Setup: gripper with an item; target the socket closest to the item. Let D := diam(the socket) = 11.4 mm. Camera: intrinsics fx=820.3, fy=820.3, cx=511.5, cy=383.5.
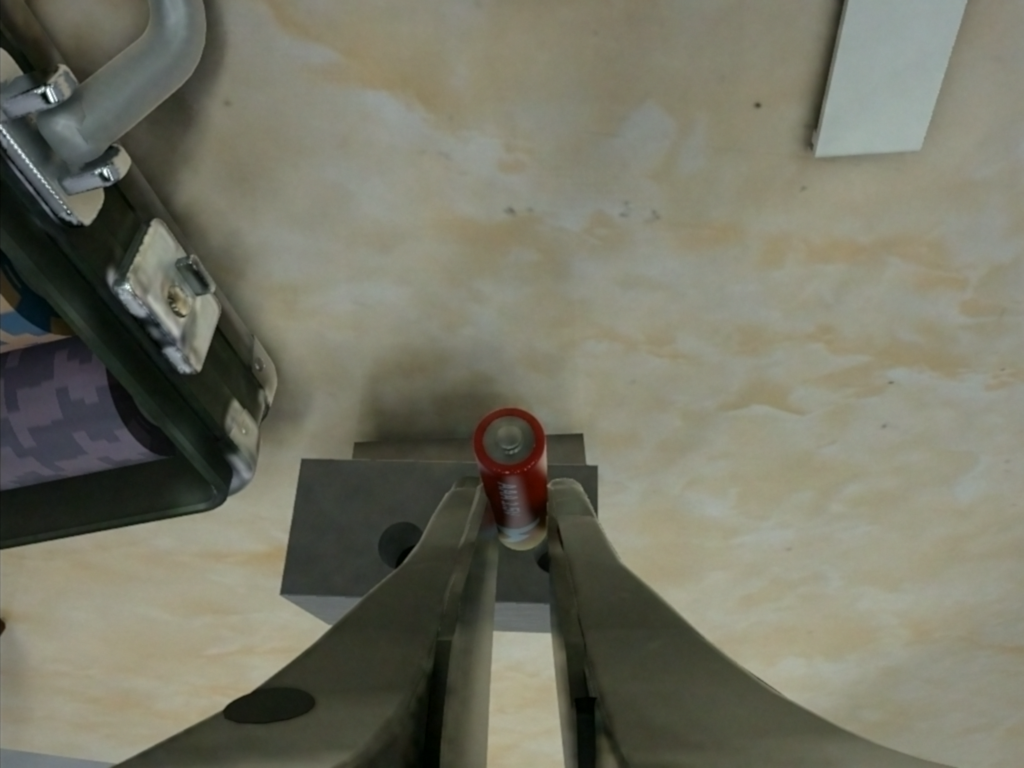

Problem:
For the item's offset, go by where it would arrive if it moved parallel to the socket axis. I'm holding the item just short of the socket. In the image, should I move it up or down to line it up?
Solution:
up
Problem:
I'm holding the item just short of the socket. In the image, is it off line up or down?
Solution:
down
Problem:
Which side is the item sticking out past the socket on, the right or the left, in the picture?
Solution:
left
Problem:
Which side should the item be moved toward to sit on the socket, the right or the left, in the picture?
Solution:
right
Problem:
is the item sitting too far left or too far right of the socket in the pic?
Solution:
too far left
